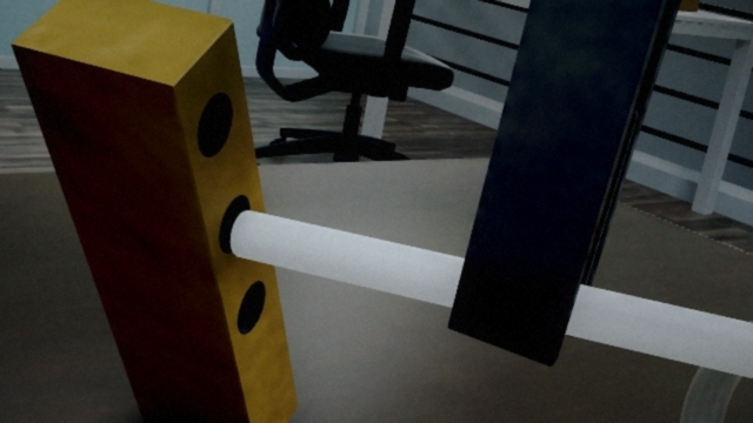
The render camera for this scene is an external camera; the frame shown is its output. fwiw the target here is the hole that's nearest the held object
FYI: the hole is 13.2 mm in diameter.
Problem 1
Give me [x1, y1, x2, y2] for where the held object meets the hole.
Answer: [180, 110, 390, 320]
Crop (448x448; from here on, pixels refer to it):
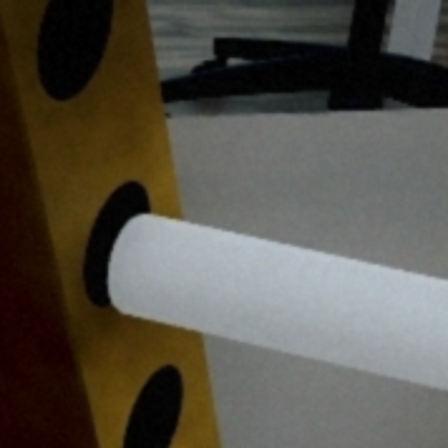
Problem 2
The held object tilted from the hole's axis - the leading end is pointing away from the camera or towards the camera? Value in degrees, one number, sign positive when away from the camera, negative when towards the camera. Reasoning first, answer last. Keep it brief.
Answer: Leading end at [129, 262]
30 mm back along its center line: [375, 318]
If it were straight, that would be at [372, 336]
The difference has a component of 1.9 px towards the camera
At about 3.06 px/mm, that's 1.9 / 3.06 = 0.6 mm
Its tail end leans asin(0.6 / 30) = 1° that way, so its leading end points away from the camera
=> 1
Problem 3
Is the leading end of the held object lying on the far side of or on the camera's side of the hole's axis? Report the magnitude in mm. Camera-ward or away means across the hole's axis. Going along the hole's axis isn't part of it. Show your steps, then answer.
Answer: Leading end at [129, 262], hole at [117, 243]
Gap along the axis ≈ 1.9 mm
Pushed straight in, it lands at [115, 257]
Its miss has a component of 1.8 px away from the camera
Scale that way ≈ 3.94 px/mm
Offset = 1.8 / 3.94 = 0.5 mm
=> far side, 0.5 mm
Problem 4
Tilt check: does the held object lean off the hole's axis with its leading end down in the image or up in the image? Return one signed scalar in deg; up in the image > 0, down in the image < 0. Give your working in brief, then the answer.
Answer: Leading end at [129, 262]
30 mm back along its center line: [375, 318]
If it were straight, that would be at [372, 336]
The difference has a component of 17.8 px up in the image
At about 9.34 px/mm, that's 17.8 / 9.34 = 1.9 mm
Its tail end leans asin(1.9 / 30) = 4° that way, so its leading end points down in the image
=> -4
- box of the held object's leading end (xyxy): [104, 212, 154, 312]
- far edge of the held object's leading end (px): [151, 268]
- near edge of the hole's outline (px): [92, 235]
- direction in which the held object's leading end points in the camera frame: [-0.92, -0.20, 0.34]
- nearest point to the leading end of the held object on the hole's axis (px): [132, 248]
